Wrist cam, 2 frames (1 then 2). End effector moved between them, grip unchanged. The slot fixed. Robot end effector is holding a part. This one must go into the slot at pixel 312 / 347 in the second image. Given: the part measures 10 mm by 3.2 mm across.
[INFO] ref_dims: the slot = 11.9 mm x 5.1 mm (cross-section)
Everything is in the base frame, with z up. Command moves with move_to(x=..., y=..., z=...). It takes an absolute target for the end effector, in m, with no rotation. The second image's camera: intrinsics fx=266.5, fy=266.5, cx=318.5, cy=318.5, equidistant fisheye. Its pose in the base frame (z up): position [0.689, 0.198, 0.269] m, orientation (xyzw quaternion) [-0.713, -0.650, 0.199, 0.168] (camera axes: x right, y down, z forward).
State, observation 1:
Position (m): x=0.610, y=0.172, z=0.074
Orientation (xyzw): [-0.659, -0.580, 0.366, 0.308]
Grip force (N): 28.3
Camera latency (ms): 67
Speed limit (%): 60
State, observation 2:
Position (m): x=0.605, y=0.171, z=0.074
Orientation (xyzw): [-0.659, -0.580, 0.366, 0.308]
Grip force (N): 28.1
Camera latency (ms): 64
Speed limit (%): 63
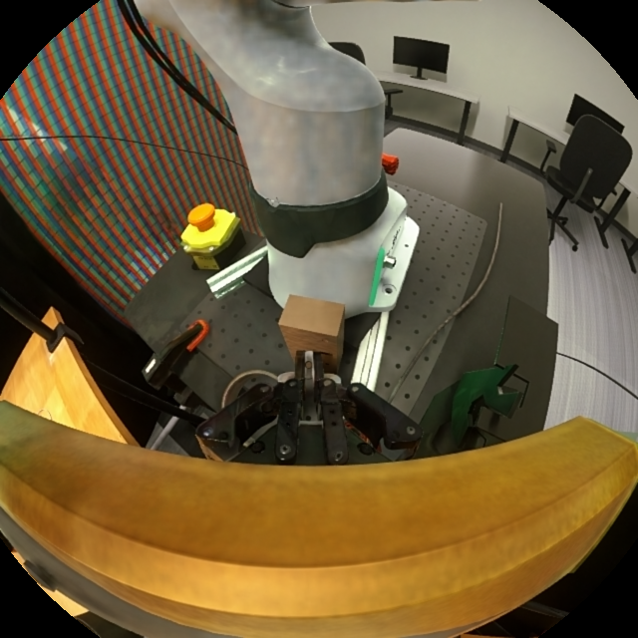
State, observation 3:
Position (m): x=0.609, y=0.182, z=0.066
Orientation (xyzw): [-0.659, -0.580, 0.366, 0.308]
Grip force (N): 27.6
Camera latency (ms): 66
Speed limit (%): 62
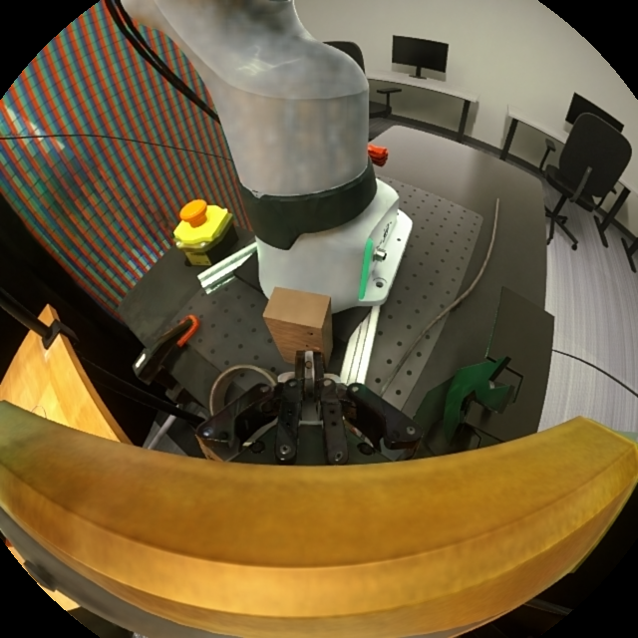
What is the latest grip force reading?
27.6 N

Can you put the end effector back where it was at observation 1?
move_to(x=0.610, y=0.172, z=0.074)
